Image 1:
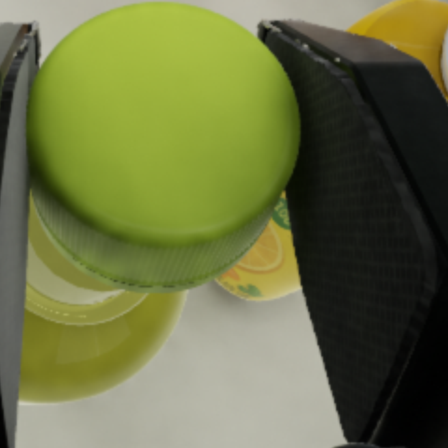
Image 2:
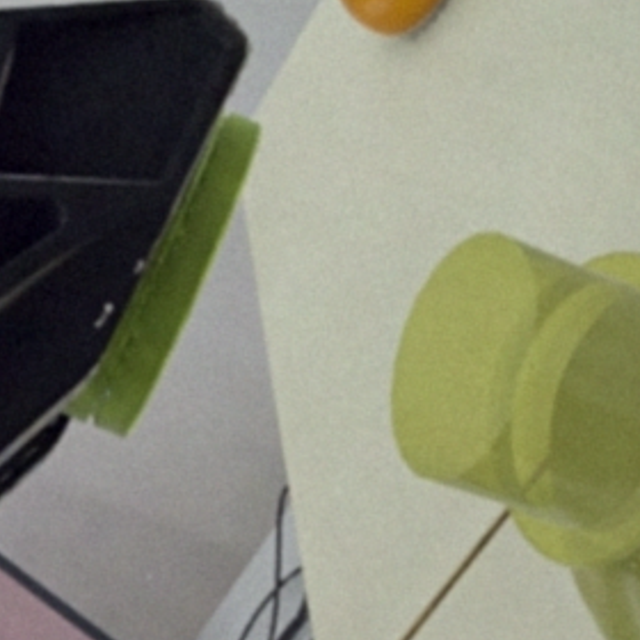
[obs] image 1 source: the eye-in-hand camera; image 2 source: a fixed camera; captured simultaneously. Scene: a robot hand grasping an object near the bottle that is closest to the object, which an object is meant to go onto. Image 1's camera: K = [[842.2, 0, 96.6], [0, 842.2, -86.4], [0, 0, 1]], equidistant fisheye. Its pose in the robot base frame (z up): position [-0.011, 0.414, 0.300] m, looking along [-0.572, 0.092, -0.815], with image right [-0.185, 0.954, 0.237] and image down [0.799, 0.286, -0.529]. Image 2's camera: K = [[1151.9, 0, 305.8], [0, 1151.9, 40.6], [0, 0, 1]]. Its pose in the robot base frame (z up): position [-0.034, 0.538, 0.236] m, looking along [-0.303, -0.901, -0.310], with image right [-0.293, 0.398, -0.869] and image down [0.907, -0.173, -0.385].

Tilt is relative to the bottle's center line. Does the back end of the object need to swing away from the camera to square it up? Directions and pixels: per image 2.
No

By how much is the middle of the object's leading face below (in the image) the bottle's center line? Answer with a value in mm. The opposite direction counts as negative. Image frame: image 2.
1.7

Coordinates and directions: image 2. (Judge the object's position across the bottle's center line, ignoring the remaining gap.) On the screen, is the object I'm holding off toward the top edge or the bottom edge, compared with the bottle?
bottom

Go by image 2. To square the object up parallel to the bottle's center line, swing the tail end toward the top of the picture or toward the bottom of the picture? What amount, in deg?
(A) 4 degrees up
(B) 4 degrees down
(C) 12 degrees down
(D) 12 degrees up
B

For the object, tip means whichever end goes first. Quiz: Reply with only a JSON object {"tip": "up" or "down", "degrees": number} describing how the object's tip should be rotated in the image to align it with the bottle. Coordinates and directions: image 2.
{"tip": "up", "degrees": 4}
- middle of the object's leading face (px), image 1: (153, 178)
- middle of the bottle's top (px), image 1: (102, 213)
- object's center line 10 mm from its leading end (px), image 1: (159, 144)
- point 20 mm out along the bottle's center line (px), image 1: (140, 180)
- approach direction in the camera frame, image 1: [-0.24, 0.53, 0.81]
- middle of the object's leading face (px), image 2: (197, 277)
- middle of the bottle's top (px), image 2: (457, 351)
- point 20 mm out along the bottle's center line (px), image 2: (274, 284)
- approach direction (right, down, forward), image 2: [0.87, 0.38, 0.31]
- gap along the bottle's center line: 27.1 mm
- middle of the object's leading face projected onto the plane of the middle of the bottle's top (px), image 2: (452, 368)
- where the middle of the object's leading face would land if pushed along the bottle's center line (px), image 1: (99, 223)
